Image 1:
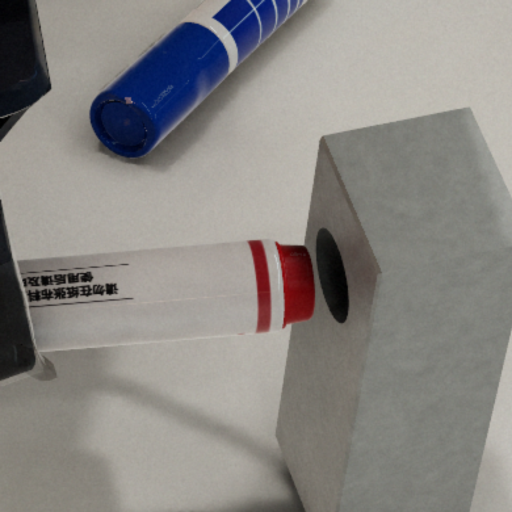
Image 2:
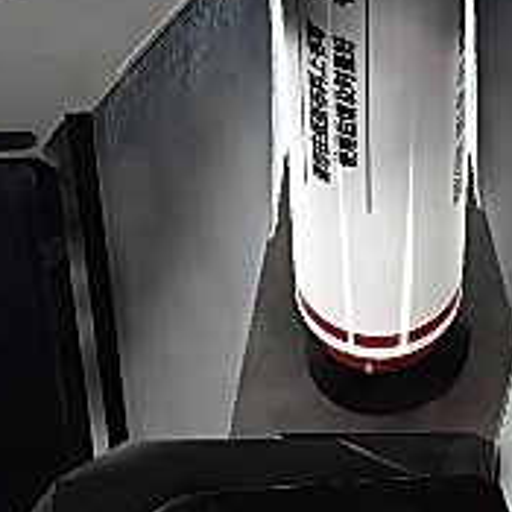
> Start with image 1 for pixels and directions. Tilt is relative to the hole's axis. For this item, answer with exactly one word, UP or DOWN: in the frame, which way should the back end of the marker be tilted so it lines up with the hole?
DOWN

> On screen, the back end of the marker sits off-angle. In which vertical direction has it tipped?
Up

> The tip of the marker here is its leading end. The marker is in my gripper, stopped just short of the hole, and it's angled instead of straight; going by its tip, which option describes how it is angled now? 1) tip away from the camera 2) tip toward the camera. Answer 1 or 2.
2

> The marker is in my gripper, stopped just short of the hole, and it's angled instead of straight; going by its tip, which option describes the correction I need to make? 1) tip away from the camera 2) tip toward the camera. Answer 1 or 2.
1

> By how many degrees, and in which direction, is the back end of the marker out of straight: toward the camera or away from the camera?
6°, away from the camera
